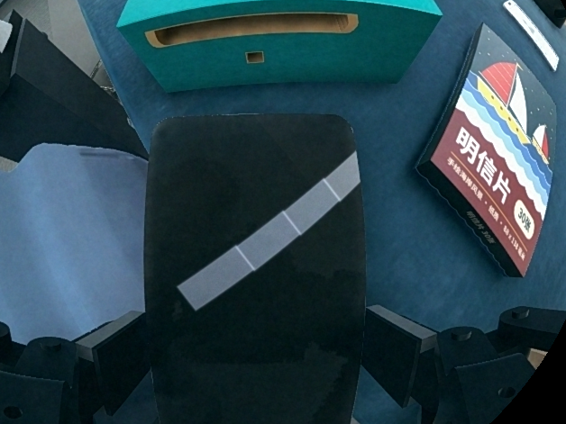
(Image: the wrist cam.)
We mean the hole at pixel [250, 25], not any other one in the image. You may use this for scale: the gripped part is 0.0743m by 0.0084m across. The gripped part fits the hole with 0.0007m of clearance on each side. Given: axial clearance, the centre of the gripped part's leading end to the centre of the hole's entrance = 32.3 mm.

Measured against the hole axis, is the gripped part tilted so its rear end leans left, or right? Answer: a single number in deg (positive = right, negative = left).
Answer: 0

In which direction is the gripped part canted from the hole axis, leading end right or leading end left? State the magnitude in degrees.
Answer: 0°

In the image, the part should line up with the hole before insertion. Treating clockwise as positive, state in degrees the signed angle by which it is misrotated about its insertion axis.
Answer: +6°

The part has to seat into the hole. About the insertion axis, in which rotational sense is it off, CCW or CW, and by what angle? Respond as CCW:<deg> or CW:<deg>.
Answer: CW:6

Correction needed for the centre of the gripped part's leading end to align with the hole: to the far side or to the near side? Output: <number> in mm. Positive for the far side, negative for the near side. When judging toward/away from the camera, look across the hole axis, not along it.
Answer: -15

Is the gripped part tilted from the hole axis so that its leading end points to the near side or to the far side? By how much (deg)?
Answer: 1° to the far side

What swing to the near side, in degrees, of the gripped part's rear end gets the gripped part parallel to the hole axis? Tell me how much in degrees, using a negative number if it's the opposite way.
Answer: -1

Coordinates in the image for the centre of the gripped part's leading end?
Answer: [252, 117]

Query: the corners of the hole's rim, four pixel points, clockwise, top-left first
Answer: [152, 31], [350, 14], [345, 32], [161, 46]

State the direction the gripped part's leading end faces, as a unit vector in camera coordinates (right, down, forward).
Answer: [-0.01, -0.96, 0.28]

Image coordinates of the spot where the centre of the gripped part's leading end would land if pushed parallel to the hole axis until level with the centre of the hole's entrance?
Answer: [251, 50]
